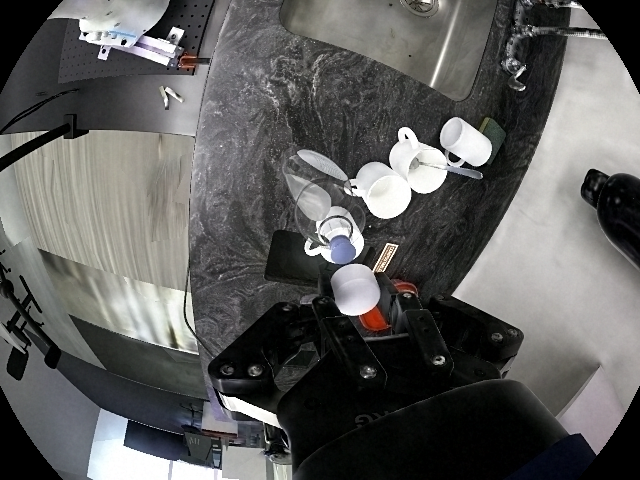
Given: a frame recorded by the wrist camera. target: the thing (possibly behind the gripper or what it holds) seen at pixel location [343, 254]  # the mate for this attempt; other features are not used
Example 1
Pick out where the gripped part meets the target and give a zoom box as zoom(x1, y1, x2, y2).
zoom(300, 220, 400, 320)
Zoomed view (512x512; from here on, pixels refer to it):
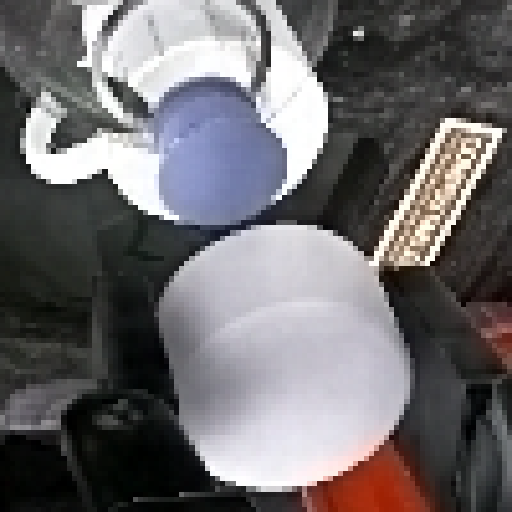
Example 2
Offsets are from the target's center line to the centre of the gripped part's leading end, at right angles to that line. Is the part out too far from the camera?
Yes
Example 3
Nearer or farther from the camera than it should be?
farther
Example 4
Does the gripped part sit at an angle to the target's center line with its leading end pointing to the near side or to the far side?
far side
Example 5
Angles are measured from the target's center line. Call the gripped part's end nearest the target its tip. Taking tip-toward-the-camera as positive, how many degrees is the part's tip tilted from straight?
-7 degrees
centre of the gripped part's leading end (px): [269, 321]
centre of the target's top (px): [223, 176]
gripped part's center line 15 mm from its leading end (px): [291, 392]
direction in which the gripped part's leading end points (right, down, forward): [-0.08, -0.46, 0.89]
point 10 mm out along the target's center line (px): [237, 217]
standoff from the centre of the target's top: 28 mm
